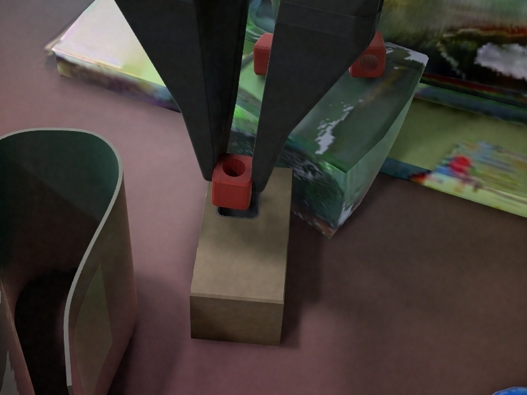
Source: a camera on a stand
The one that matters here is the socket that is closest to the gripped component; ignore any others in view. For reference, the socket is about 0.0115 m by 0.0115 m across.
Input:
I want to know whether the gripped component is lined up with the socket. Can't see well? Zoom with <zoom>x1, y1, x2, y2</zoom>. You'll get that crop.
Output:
<zoom>180, 150, 280, 250</zoom>
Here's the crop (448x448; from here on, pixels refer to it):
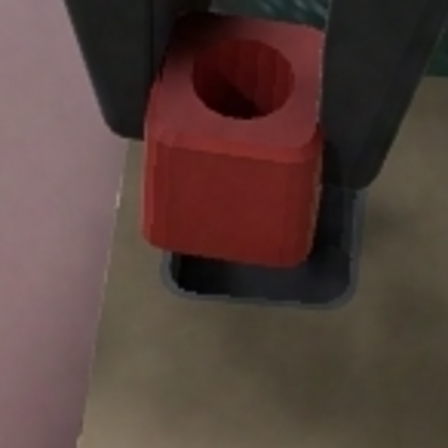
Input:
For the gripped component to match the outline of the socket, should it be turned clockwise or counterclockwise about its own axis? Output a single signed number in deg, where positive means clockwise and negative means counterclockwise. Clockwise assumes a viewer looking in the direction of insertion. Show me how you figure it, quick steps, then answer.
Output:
Across its bottom, its midline runs from [149, 185] to [317, 210]
Matched to the socket, that would run from [148, 188] to [318, 207]
So it's rolled about 2° clockwise
So: -2
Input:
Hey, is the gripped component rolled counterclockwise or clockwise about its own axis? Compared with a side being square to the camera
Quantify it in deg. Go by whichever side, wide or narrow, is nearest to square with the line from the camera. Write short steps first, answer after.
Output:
Across its bottom, its midline runs from [149, 185] to [317, 210]
Square to the camera, that would run from [148, 191] to [318, 204]
So it's rolled about 5° clockwise
So: 5° clockwise
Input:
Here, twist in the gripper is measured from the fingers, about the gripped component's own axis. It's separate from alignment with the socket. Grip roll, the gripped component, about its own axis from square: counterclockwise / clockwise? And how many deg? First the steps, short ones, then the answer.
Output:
Across its bottom, its midline runs from [149, 185] to [317, 210]
Square in the fingers, that would run from [151, 178] to [316, 217]
So it's rolled about 6° counterclockwise
So: 6° counterclockwise
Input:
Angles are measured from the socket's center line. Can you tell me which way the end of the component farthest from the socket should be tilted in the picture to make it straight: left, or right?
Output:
Left
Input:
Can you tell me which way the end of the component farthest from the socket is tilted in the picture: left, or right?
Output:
Right
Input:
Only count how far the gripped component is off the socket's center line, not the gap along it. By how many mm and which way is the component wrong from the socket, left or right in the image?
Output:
2.1 mm left
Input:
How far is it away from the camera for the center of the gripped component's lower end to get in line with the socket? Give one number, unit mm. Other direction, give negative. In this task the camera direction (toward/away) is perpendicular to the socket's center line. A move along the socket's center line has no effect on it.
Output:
1.6
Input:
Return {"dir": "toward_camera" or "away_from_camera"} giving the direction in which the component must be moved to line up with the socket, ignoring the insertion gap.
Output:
{"dir": "away_from_camera"}
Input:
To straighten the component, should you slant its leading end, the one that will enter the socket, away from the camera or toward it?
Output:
toward
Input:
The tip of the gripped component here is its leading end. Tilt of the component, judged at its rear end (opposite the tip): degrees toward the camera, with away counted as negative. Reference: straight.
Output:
5°
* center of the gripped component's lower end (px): [233, 197]
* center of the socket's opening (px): [264, 231]
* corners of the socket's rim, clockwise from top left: [185, 159], [360, 173], [346, 306], [166, 290]
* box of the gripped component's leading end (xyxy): [135, 119, 328, 277]
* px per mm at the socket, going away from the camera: 11.5
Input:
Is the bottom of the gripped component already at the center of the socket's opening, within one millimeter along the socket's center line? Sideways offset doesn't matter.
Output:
no
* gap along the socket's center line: 4.8 mm
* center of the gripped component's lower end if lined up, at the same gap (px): [266, 180]
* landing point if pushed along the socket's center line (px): [232, 248]
